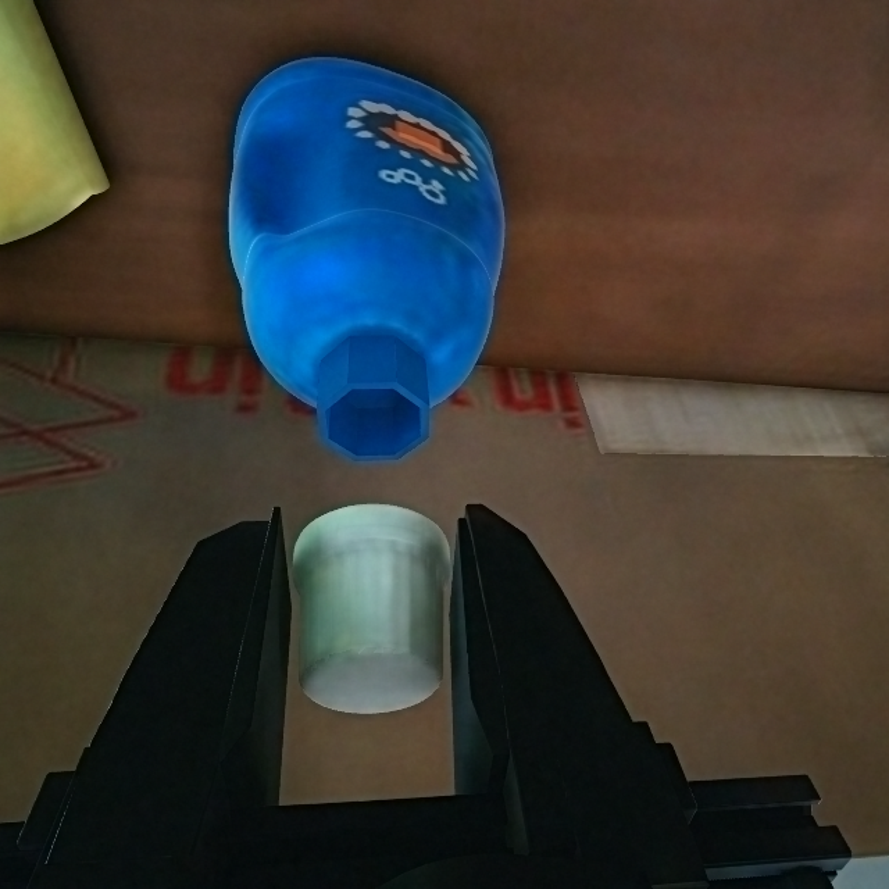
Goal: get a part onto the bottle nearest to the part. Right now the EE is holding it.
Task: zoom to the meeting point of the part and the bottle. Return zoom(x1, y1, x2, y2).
zoom(140, 260, 640, 760)
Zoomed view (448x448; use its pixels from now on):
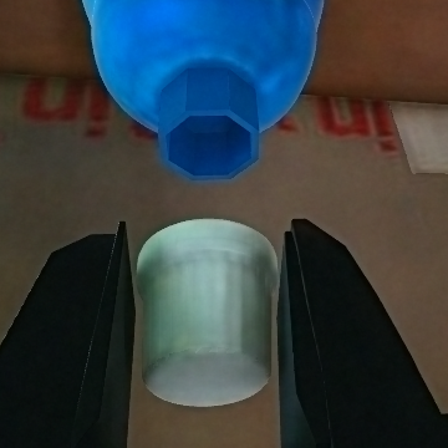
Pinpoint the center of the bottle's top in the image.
(209, 146)
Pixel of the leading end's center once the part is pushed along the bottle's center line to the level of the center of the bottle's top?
(207, 188)
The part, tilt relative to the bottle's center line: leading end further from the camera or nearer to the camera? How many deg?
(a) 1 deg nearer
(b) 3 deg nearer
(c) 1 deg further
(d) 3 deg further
d
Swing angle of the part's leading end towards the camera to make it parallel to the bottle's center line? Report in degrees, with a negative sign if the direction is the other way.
3
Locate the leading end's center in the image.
(208, 260)
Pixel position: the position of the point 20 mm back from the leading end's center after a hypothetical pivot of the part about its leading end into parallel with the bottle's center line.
(208, 362)
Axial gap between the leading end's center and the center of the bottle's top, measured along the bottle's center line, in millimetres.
17.8 mm
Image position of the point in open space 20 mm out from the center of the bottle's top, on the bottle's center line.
(210, 229)
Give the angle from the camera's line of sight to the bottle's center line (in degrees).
45 deg
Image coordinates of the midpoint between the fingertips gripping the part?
(207, 284)
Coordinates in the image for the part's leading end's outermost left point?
(138, 261)
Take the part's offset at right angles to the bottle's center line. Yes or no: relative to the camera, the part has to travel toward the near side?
Yes
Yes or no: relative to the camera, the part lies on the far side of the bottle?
Yes
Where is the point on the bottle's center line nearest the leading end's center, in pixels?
(210, 219)
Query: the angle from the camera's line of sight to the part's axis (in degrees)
54 deg
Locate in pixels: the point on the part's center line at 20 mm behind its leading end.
(207, 359)
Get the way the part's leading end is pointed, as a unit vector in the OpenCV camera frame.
[-0.08, -0.70, 0.71]
